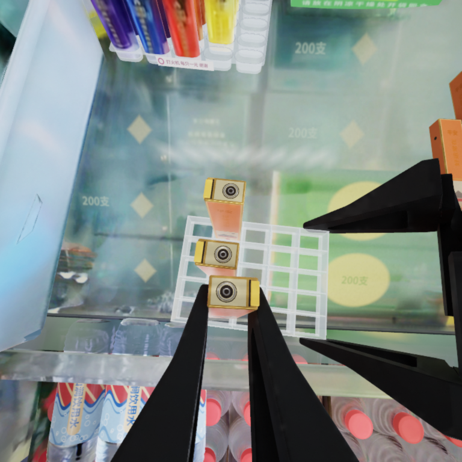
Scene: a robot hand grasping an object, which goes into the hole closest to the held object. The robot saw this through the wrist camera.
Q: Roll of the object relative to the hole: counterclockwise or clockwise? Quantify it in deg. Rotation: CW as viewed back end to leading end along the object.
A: counterclockwise, 4°
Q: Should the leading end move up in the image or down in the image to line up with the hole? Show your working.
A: Leading end at (222, 309), hole at (218, 314)
Gap along the axis ≈ 1.5 mm
Pushed straight in, it lands at (222, 308)
Its miss has a component of 6.0 px up in the image
Scale that way ≈ 1.65 px/mm
Offset = 6.0 / 1.65 = 3.6 mm
Answer: down
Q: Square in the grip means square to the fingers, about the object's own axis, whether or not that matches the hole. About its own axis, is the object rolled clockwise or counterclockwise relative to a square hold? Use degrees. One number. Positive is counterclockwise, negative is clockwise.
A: -1
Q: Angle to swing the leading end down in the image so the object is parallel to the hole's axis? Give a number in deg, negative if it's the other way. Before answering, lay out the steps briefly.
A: Leading end at (222, 309)
50 mm back along its center line: (227, 301)
If it were straight, that would be at (218, 313)
The difference has a component of 12.6 px up in the image
At about 2.3 px/mm, that's 12.6 / 2.3 = 5.5 mm
Its back end leans asin(5.5 / 50) = 6° that way, so its leading end points down in the image
Answer: -6
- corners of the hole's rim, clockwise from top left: (205, 302), (233, 305), (231, 327), (202, 323)
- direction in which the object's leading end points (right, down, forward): [-0.07, 0.35, 0.94]
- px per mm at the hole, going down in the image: 1.7
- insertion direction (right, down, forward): [0.01, 0.24, 0.97]
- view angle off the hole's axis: 5°
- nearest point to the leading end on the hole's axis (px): (218, 315)
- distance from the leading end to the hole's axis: 4.7 mm
